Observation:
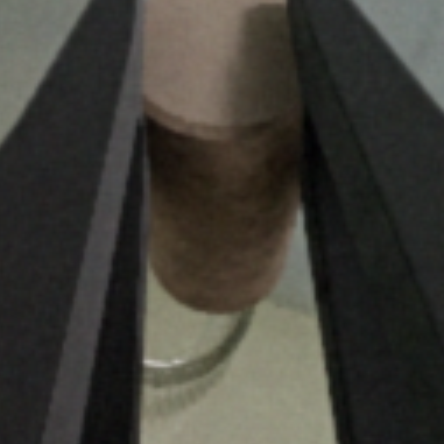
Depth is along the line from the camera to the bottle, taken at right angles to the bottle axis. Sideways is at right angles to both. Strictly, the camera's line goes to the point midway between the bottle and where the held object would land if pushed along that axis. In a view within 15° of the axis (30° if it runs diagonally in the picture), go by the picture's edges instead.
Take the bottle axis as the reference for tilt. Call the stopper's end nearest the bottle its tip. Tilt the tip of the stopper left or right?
Left
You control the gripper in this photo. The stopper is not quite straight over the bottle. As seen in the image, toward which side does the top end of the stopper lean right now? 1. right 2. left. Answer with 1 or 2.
2
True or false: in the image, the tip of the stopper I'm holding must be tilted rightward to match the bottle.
False
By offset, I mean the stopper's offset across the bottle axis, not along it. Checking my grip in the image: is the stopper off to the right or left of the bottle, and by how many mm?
Right, 6.4 mm
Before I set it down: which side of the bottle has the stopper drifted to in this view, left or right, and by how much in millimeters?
Right, 6.4 millimeters
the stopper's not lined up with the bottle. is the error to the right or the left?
to the right
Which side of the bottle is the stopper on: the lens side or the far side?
the far side
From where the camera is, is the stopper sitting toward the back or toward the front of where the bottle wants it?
back
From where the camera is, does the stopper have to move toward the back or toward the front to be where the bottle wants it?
front
